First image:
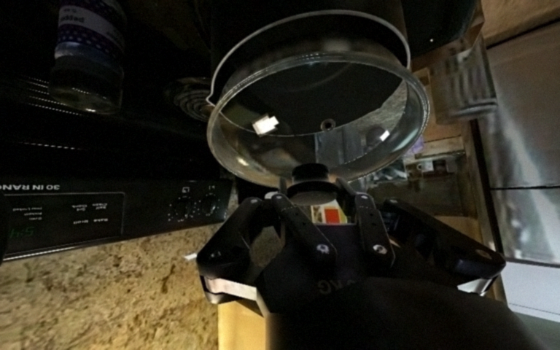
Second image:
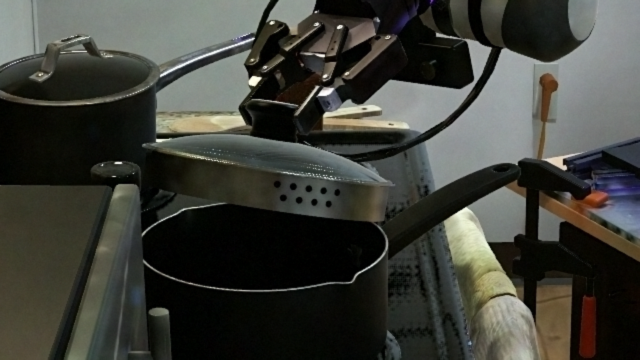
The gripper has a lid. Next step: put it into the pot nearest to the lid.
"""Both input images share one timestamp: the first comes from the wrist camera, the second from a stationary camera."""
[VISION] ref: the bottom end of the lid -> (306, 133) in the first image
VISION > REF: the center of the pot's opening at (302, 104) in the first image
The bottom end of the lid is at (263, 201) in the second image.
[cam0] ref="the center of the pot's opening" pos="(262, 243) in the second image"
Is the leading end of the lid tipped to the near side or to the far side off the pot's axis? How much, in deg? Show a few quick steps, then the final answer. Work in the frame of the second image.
If it were straight, the lid would be seen about 70° from end-on
It's seen about 87° from end-on
Its back end leans 87 - 70 = 17° to the far side, so its leading end points to the near side
So: 17 deg to the near side
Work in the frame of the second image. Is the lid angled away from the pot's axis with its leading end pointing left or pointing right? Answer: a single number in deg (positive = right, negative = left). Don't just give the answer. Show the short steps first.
Leading end at (263, 201)
50 mm back along its center line: (272, 139)
If it were straight, that would be at (262, 142)
The difference has a component of 10.6 px right
At about 1.25 px/mm, that's 10.6 / 1.25 = 8.5 mm
Its back end leans asin(8.5 / 50) = 10° that way, so its leading end points left
So: -10
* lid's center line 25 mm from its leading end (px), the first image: (307, 151)
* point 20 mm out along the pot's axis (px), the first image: (304, 120)
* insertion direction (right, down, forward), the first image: [-0.06, -0.99, 0.12]
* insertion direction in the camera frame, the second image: [0.00, 0.94, 0.33]
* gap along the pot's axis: 36.5 mm
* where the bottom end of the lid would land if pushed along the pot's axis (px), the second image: (263, 243)
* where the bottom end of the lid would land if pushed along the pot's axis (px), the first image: (303, 104)
